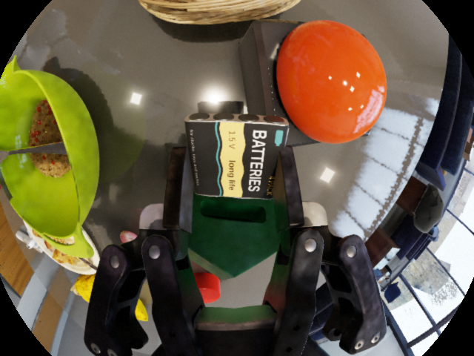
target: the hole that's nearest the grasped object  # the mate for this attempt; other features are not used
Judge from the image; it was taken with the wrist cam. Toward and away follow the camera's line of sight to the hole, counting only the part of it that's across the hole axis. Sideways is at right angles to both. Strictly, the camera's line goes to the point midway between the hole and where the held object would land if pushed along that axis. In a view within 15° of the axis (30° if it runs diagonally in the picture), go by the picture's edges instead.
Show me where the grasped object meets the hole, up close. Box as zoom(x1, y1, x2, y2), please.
zoom(130, 70, 330, 270)
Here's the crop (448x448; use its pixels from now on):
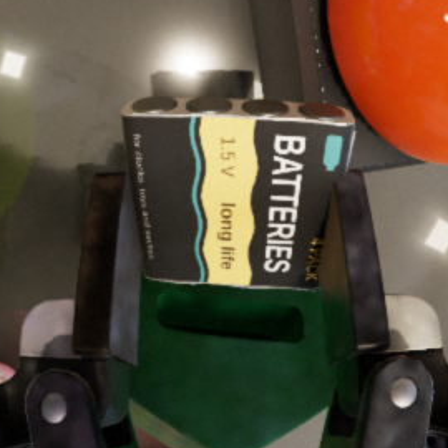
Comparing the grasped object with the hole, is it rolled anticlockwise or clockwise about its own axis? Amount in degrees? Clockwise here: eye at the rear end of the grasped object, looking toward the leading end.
6.3 degrees clockwise
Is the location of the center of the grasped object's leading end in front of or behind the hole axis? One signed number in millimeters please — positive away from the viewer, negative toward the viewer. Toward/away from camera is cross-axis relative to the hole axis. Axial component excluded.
-3.3
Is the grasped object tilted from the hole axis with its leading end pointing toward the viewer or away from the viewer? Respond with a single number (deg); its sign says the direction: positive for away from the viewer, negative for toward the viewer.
-8.7
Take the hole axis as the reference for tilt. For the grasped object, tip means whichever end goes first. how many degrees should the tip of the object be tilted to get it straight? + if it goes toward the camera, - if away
-8.7°
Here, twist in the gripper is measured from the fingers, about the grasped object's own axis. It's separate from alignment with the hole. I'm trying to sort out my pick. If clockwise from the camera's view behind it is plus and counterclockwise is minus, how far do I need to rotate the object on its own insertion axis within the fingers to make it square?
-5.4°
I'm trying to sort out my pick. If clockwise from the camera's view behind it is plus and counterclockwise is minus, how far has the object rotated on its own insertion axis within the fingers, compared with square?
5.4°
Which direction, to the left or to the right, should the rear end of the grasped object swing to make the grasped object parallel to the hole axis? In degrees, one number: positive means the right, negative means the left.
+19.9
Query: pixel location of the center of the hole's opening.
(233, 317)
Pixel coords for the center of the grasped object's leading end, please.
(233, 273)
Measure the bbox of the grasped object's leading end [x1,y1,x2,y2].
[140, 253, 325, 293]
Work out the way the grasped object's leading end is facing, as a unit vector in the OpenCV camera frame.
[-0.02, 0.79, 0.61]
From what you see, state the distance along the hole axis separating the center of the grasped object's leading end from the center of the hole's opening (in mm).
25.5
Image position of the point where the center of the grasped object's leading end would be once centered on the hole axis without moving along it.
(260, 276)
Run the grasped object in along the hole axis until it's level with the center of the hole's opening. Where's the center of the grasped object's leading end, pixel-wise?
(210, 315)
